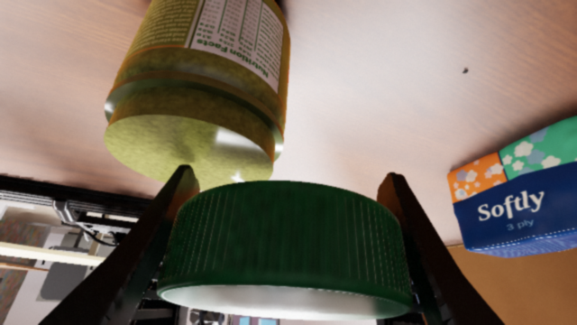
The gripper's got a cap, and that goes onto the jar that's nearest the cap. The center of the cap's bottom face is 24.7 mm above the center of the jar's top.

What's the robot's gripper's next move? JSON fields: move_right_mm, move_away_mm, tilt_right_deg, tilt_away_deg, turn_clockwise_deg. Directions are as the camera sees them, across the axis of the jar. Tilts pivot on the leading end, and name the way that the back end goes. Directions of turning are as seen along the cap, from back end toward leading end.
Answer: {"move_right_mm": -34.4, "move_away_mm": 12.0, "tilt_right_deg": 1, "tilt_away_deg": 8, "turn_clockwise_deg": 0}
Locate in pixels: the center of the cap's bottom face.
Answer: (287, 234)
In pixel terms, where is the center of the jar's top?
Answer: (194, 164)
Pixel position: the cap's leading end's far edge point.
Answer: (269, 261)
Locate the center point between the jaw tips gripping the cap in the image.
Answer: (289, 178)
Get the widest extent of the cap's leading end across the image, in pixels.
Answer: 222 px
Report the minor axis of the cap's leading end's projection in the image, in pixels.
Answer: 82 px
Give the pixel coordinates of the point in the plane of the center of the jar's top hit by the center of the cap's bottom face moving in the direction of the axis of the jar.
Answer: (291, 164)
